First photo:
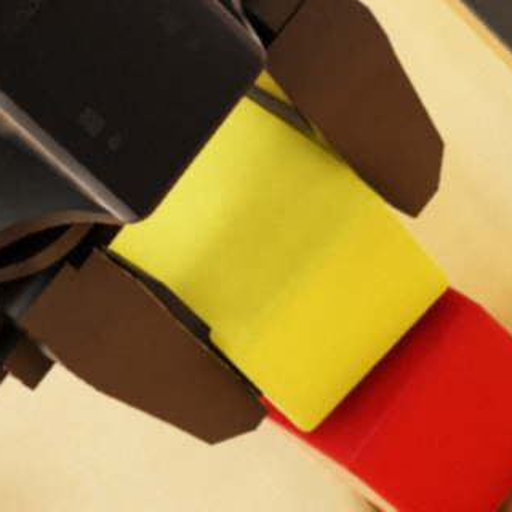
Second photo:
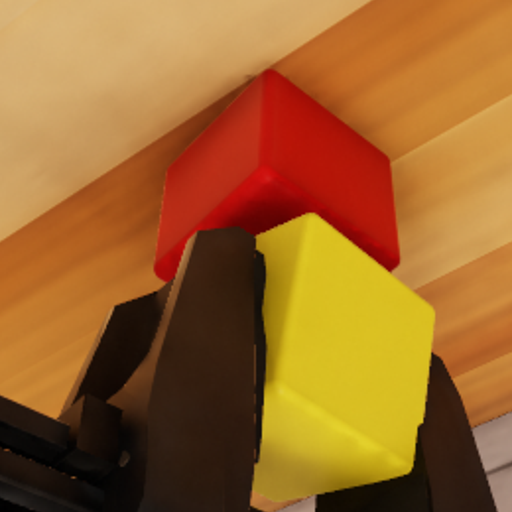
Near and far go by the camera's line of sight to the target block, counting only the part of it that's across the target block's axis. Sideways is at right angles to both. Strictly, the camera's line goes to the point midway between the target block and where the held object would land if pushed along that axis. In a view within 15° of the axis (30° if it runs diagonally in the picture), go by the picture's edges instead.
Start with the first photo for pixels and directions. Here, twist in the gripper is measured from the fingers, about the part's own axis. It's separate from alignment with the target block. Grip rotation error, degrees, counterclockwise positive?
-6°
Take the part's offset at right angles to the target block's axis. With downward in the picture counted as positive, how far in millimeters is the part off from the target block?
-1.3 mm
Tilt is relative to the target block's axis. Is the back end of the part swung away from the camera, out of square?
No
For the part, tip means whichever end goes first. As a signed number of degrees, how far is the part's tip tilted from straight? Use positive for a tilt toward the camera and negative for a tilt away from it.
-15°
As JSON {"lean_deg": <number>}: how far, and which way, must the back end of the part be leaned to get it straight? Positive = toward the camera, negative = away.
{"lean_deg": -15}
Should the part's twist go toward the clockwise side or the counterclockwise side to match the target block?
counterclockwise
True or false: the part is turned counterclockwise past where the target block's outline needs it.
False
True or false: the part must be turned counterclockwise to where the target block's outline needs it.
True
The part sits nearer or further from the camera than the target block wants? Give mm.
Further, 5.4 mm.
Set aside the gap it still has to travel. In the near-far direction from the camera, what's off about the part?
It's too far from the camera.
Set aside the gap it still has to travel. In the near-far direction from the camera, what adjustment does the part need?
Move it nearer the camera.
